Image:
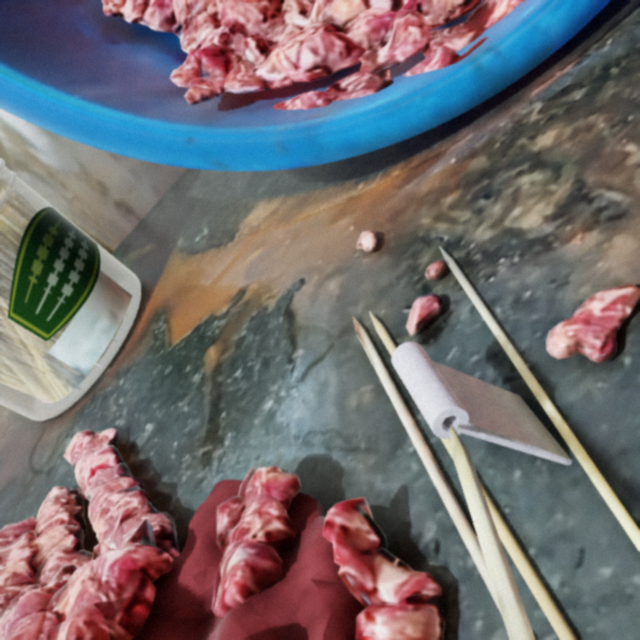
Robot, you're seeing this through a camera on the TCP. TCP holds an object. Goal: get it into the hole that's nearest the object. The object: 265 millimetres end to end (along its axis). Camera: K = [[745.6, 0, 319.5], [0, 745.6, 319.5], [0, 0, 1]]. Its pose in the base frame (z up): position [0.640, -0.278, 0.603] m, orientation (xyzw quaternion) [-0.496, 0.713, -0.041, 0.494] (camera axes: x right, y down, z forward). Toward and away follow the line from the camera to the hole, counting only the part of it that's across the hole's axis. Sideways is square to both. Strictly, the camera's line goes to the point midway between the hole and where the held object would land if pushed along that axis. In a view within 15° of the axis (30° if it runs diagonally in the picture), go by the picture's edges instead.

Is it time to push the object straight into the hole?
No. Swing the object's rear end 7° right and 14° away from the camera, pivoting on its leading end. Then guide it straight in.
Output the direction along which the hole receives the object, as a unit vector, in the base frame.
[0.95, 0.30, 0.00]
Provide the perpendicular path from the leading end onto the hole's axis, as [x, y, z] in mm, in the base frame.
[0.1, -0.2, -0.2]
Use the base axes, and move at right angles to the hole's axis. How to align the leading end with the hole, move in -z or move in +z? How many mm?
0.2 mm -z
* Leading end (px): (451, 426)
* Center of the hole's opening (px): (450, 423)
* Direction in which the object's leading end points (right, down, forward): [-0.01, -0.37, 0.93]
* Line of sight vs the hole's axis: 45°
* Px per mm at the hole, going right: 3.4
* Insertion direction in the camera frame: [-0.24, -0.49, 0.84]
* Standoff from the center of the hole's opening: 1.2 mm
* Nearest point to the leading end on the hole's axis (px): (452, 425)
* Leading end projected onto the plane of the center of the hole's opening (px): (449, 423)
